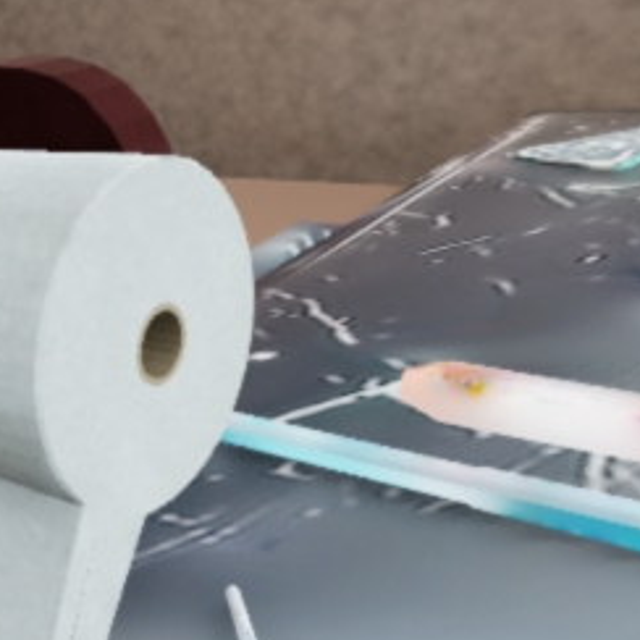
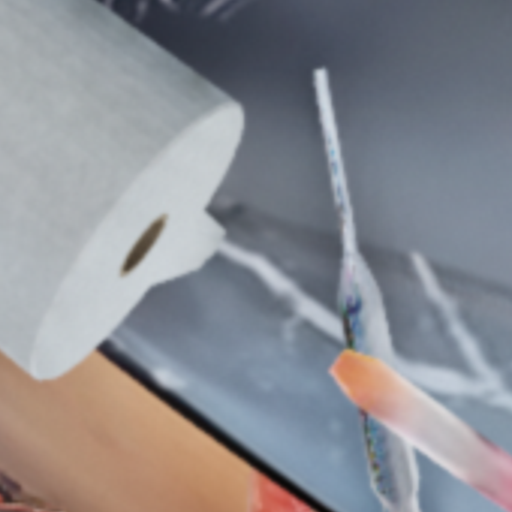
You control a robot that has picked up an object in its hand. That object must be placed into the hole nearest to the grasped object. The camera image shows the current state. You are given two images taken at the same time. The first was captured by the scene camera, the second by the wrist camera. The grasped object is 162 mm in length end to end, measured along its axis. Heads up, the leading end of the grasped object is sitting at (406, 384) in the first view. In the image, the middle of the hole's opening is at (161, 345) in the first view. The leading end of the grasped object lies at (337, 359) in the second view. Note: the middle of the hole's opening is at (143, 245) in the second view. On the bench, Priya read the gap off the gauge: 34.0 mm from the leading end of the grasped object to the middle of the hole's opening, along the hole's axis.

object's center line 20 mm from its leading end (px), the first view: (586, 417)
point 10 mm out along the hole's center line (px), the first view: (221, 356)
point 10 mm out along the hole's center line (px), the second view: (195, 284)
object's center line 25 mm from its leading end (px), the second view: (471, 457)
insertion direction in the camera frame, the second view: [-0.81, -0.58, 0.02]
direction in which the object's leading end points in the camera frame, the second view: [-0.80, -0.60, 0.01]
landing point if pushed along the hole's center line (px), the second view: (155, 226)
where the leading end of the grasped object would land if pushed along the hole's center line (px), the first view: (177, 342)
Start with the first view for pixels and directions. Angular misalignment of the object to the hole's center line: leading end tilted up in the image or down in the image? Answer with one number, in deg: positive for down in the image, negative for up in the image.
-0.2
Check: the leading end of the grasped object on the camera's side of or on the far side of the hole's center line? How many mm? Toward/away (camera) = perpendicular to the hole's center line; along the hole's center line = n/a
far side, 3.8 mm
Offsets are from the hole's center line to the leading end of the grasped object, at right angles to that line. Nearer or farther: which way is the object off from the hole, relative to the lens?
Farther
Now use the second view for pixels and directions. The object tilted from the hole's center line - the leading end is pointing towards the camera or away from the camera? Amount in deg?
towards, 0.5 degrees
